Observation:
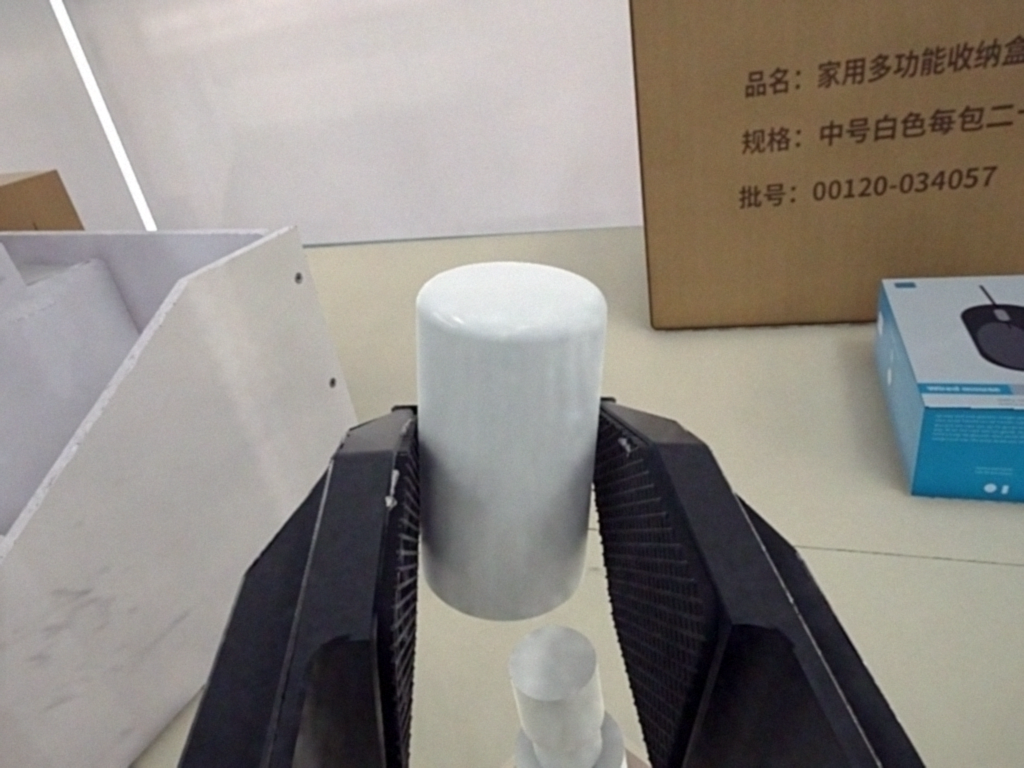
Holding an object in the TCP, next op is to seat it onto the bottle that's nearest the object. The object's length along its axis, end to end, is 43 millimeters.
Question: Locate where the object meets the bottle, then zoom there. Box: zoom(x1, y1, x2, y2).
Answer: zoom(170, 188, 750, 768)
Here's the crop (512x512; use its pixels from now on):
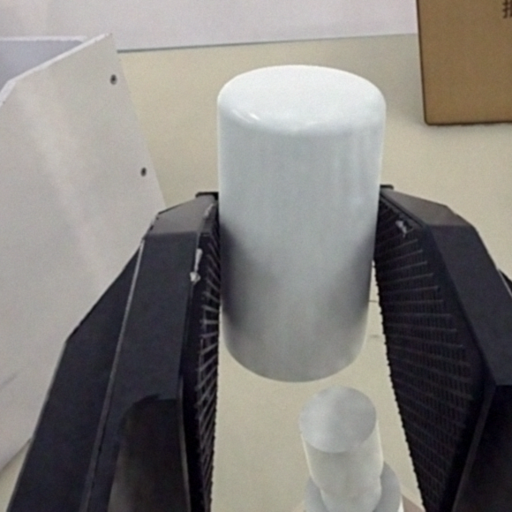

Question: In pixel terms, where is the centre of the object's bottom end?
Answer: (294, 329)

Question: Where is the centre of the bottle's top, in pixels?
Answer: (336, 414)

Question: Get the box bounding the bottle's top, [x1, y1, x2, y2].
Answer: [297, 383, 376, 449]

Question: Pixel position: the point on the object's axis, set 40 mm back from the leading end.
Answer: (301, 104)

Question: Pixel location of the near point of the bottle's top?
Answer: (344, 448)

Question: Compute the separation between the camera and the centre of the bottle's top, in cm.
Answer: 12.2 cm

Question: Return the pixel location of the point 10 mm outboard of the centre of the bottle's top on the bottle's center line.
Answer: (329, 376)

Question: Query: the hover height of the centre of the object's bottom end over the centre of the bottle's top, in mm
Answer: 22 mm

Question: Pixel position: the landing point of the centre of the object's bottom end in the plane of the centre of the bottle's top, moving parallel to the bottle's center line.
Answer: (313, 415)

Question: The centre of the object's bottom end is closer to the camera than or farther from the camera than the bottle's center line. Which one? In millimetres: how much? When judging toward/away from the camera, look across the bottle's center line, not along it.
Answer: farther, 1 mm

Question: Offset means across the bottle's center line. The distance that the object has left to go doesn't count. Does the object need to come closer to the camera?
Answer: Yes.

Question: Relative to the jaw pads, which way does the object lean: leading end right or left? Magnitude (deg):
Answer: right, 1.1°

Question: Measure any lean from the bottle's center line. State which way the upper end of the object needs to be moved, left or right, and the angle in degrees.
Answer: Left, 11.0 degrees

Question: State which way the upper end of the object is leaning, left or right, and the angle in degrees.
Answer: Right, 11.0 degrees

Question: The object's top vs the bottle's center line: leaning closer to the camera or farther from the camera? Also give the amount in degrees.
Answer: farther, 0.6°
